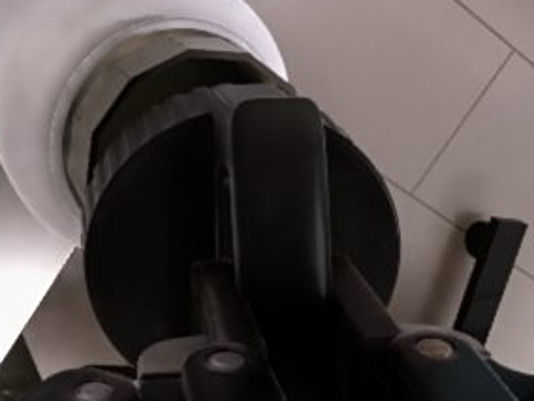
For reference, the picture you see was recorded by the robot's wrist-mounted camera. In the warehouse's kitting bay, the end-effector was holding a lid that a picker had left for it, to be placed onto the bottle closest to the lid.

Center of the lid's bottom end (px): (228, 229)
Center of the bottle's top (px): (201, 168)
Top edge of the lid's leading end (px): (233, 82)
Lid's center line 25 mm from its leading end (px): (246, 270)
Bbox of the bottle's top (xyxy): [86, 49, 309, 276]
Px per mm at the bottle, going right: 3.7
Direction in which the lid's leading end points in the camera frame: [-0.05, -0.32, 0.95]
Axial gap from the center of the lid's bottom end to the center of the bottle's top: 25.7 mm
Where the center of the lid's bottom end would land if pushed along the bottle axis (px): (190, 191)

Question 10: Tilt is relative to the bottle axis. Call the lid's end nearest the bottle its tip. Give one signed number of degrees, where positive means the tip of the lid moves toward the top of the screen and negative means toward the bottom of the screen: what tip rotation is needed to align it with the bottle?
3.0

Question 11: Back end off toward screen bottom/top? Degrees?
Toward screen top, 3.0°

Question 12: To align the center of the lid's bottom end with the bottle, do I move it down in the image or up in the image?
Up

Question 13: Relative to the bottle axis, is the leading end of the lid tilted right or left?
Right

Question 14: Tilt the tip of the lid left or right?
Left
